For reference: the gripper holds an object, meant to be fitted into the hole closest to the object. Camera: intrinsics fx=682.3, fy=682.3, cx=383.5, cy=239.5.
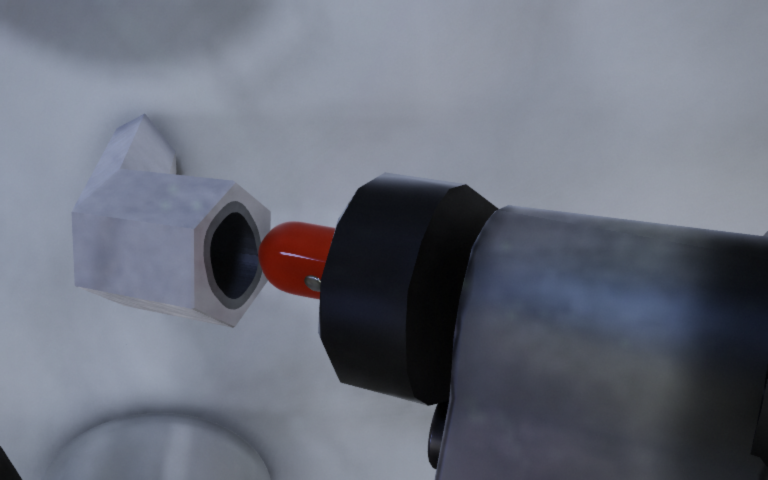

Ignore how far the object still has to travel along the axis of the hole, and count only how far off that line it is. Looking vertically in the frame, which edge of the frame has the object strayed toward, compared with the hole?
The top edge
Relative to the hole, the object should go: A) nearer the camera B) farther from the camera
A
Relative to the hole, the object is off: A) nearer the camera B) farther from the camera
B
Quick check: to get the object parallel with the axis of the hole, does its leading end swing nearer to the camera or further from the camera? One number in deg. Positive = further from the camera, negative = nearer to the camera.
0.6
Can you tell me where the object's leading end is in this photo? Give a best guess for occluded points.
[263, 252]
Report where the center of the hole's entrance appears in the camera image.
[235, 256]
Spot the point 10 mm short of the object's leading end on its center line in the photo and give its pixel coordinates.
[301, 259]
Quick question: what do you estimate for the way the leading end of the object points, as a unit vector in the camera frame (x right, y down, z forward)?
[-0.92, -0.14, 0.37]
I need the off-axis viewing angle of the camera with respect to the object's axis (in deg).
58.7
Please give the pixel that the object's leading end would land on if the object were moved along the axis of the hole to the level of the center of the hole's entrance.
[244, 250]
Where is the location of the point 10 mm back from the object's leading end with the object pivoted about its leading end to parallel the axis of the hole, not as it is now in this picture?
[300, 258]
